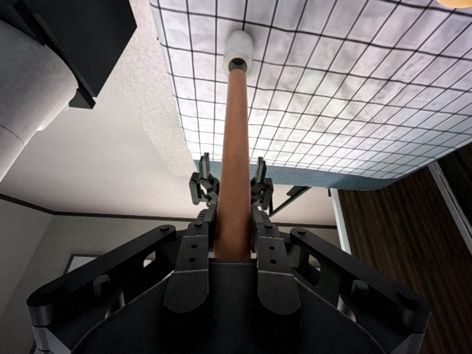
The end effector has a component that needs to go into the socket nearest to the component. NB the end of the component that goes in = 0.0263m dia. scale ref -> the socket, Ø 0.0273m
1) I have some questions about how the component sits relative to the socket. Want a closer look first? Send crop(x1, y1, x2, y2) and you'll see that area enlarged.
crop(190, 20, 310, 140)
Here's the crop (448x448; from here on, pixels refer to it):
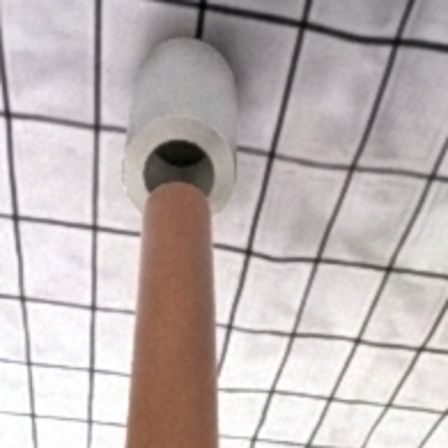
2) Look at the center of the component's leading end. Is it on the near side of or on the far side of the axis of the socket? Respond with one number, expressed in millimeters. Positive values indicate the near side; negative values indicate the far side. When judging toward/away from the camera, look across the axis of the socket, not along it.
-3.9
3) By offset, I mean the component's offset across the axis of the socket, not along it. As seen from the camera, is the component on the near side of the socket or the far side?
far
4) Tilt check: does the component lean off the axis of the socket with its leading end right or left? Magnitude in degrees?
left, 1°
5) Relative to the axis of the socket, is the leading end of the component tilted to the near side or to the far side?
far side
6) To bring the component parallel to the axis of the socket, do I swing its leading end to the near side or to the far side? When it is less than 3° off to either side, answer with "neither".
near side
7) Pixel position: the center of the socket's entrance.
[178, 177]
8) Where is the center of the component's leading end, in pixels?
[177, 215]
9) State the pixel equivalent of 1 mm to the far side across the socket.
2.6
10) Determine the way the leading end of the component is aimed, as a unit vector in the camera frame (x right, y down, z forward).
[0.02, -0.83, 0.56]
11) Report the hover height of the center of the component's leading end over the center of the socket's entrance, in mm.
17.1 mm
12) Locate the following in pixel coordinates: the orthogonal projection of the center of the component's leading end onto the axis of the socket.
[177, 205]
